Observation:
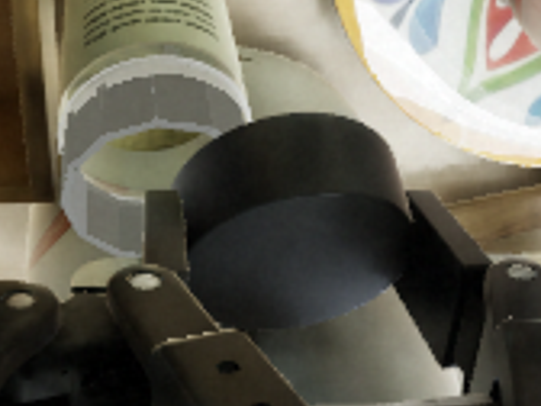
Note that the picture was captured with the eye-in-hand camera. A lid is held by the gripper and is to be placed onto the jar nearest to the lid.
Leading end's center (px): (283, 193)
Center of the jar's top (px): (161, 197)
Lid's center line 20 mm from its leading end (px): (298, 271)
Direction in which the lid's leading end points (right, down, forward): [-0.02, -0.68, 0.73]
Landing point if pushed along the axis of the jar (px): (279, 178)
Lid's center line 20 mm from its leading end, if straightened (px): (300, 265)
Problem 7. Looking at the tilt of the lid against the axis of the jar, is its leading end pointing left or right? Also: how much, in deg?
Right, 1 degree
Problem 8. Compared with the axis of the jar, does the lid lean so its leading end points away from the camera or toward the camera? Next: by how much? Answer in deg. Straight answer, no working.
Toward, 6 degrees
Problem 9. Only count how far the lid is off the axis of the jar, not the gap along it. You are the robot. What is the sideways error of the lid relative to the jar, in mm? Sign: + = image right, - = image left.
+26.1 mm
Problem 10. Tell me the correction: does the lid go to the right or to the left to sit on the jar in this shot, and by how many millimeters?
To the left, 26.1 millimeters
